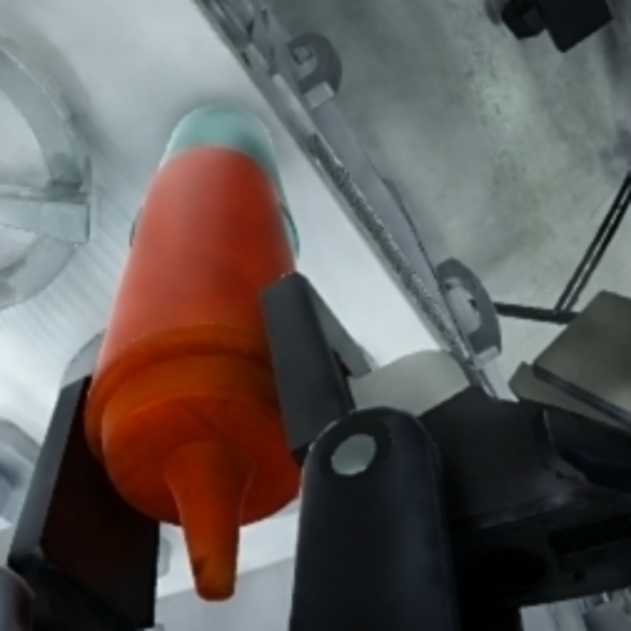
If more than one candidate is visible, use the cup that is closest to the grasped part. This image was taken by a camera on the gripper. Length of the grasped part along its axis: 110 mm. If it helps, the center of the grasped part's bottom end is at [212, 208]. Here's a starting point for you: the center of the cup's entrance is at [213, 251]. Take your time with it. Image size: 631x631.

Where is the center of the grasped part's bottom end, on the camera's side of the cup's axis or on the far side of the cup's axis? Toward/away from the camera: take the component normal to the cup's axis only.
Camera's side
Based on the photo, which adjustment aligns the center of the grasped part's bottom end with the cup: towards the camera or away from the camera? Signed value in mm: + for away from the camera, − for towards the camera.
17
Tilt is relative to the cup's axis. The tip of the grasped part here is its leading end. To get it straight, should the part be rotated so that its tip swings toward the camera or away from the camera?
Toward the camera
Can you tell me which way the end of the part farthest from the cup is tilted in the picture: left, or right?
Right
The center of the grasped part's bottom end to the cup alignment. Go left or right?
Right
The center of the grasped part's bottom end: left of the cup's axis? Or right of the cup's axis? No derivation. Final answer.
Left
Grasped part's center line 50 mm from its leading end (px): [210, 310]
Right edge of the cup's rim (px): [294, 257]
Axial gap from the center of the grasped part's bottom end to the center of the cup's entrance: 6 mm
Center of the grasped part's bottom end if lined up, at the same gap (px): [212, 263]
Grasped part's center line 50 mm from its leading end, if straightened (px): [201, 333]
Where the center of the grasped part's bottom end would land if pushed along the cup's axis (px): [213, 197]
